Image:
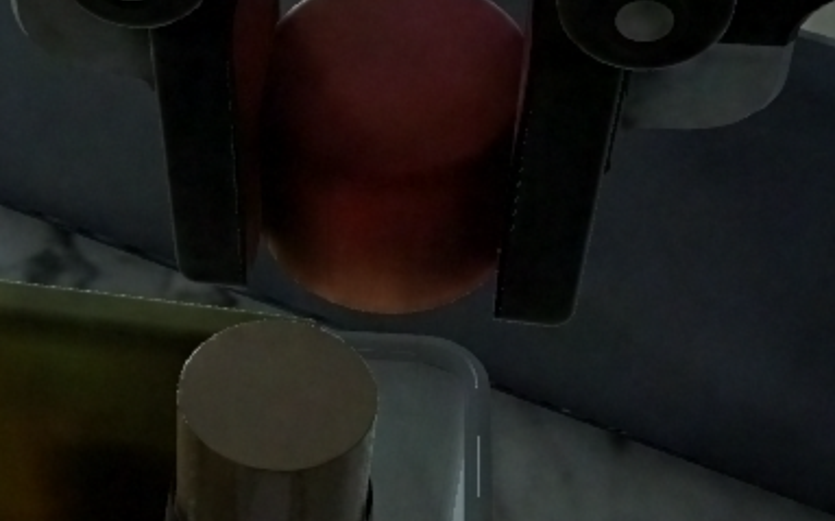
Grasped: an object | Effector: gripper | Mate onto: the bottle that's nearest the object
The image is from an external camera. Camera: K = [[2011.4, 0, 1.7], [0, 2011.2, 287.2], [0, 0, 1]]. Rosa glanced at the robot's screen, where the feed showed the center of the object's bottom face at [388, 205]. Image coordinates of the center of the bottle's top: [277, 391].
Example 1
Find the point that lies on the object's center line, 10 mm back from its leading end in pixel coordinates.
[394, 140]

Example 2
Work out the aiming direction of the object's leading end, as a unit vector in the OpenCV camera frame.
[0.11, 0.57, 0.82]

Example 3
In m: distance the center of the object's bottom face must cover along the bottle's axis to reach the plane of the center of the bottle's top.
0.028 m

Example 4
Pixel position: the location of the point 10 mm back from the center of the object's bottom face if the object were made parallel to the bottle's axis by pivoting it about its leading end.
[397, 128]

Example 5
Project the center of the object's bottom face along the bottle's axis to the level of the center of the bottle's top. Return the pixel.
[368, 395]

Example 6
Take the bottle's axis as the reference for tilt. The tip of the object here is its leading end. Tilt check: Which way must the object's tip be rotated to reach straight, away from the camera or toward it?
The tip must be rotated 9° toward the camera.

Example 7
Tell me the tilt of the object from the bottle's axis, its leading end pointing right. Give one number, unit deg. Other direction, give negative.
1
